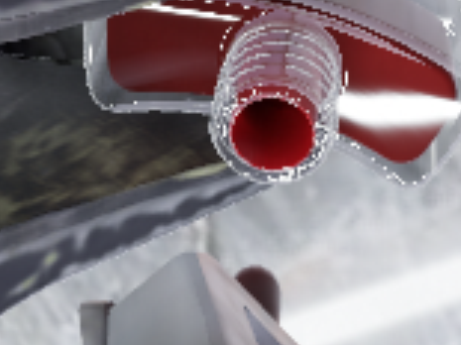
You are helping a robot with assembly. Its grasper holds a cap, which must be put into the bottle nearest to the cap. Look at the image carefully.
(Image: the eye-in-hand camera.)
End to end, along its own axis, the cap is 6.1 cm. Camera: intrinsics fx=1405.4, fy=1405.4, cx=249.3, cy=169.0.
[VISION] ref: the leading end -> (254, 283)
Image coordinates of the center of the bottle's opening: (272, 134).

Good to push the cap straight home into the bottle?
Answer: Not yet. Tilt the cap's back end 5° left, pivoting on its leading end. Move the cap 2 mm farther from the camera. Then guide it straight in.
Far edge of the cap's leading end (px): (251, 305)
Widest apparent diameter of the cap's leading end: 54 px
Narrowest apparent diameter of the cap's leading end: 45 px
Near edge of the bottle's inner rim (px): (277, 98)
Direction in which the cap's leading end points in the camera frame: [-0.02, -0.46, 0.89]
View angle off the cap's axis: 32°
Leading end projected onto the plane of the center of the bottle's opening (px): (276, 115)
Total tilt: 5°
